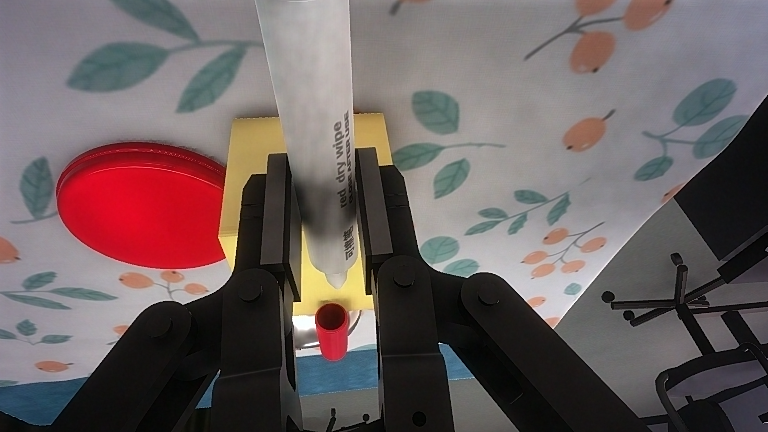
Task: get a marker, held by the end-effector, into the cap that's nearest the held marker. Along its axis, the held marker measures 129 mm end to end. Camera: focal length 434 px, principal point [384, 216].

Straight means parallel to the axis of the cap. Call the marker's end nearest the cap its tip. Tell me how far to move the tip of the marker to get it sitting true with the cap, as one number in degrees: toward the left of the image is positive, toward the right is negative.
2°

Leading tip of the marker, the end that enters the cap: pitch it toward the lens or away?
Toward the lens

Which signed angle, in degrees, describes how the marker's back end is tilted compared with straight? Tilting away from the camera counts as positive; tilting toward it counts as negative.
-3°

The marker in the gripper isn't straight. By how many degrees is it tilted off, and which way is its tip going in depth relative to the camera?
3°, tip away from the camera

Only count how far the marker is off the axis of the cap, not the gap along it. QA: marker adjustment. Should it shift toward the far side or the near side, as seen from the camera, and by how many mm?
Far side, 4 mm

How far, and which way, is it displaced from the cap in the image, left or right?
4 mm right
